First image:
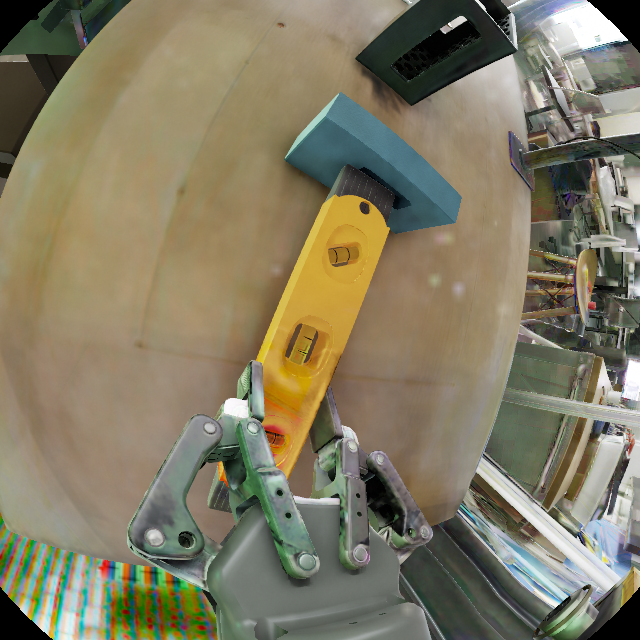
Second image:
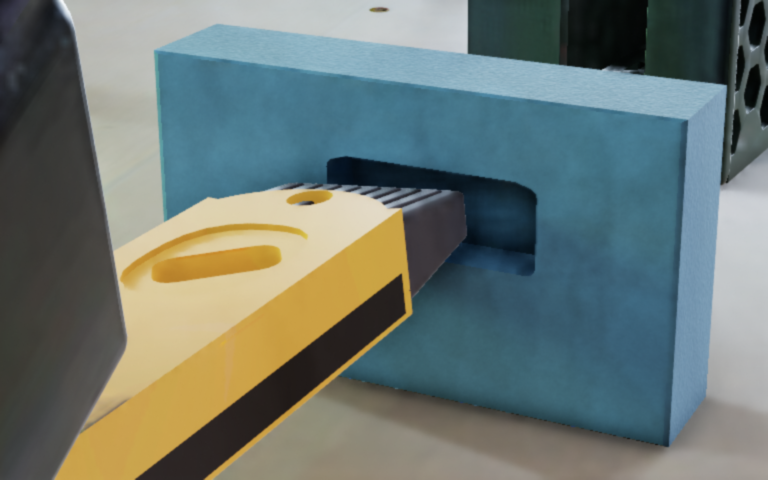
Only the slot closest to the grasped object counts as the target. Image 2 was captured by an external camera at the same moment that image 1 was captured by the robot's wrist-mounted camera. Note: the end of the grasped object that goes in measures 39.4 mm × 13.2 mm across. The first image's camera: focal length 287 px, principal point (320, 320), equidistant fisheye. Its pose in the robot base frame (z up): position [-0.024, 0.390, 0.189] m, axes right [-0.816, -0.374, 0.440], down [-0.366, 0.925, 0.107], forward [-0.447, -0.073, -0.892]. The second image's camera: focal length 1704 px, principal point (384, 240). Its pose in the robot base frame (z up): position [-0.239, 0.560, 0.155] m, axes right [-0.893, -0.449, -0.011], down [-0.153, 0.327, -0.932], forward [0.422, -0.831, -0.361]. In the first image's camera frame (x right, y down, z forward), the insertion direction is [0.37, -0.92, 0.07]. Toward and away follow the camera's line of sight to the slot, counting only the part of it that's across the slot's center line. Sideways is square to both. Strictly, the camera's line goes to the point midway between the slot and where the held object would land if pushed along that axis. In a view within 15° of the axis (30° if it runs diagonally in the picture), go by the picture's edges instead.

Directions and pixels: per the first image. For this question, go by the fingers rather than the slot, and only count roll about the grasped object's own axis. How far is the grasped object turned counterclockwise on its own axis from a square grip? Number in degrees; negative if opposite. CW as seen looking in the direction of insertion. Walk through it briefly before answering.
Across its leading end, its midline runs from (344, 165) to (392, 196)
Square in the fingers, that would run from (346, 164) to (391, 196)
So it's rolled about 5° counterclockwise
Final answer: 5
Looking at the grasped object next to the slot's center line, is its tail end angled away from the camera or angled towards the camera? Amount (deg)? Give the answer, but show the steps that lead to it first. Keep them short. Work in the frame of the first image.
Leading end at (369, 180)
50 mm back along its center line: (343, 243)
If it were straight, that would be at (343, 243)
The difference has a component of 0.1 px towards the camera
At about 0.56 px/mm, that's 0.1 / 0.56 = 0.2 mm
Its tail end leans asin(0.2 / 50) = 0° that way
Final answer: 0°
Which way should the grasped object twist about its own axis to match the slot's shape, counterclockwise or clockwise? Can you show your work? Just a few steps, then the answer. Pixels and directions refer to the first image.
Across its leading end, its midline runs from (344, 165) to (392, 196)
Matched to the slot, that would run from (346, 164) to (390, 196)
So it's rolled about 6° counterclockwise
Final answer: clockwise
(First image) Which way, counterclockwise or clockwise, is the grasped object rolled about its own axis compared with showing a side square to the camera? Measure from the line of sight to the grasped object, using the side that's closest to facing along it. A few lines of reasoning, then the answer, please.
Across its leading end, its midline runs from (344, 165) to (392, 196)
Square to the camera, that would run from (342, 169) to (396, 192)
So it's rolled about 19° clockwise
Final answer: clockwise
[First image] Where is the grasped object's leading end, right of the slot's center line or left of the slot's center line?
left
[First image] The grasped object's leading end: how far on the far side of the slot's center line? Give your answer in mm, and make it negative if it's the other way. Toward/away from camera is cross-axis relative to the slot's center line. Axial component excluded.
-4.7
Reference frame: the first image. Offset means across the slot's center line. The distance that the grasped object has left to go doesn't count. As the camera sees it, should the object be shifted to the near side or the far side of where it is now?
the far side
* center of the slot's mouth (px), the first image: (382, 189)
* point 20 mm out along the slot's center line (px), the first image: (373, 212)
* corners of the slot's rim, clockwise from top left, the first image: (349, 175), (365, 166), (413, 204), (396, 209)
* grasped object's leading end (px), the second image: (377, 207)
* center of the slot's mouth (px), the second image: (428, 214)
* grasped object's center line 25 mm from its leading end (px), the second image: (316, 249)
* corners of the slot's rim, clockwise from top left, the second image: (326, 153), (537, 185), (534, 277), (328, 241)
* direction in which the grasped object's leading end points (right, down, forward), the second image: [0.45, -0.33, 0.83]
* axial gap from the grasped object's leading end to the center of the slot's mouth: 0.1 mm
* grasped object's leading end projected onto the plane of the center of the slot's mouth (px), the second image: (377, 207)
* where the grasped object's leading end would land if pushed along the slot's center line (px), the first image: (369, 180)
